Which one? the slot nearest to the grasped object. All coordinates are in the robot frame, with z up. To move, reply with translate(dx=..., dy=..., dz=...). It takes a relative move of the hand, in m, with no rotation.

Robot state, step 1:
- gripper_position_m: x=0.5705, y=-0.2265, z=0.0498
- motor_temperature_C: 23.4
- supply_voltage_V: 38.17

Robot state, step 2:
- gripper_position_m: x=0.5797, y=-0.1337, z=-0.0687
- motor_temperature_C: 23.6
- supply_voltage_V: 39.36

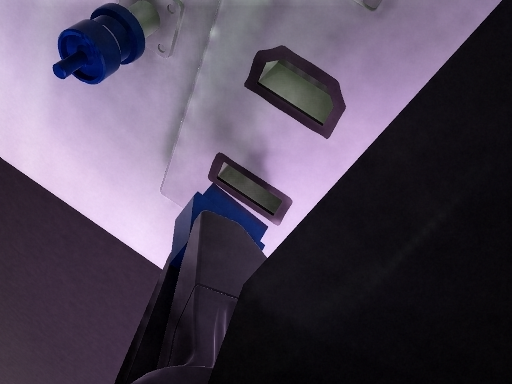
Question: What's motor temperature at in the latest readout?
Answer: 23.6 C
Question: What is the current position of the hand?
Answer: x=0.5797, y=-0.1337, z=-0.0687
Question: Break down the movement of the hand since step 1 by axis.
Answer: x=0.0092, y=0.0928, z=-0.1185
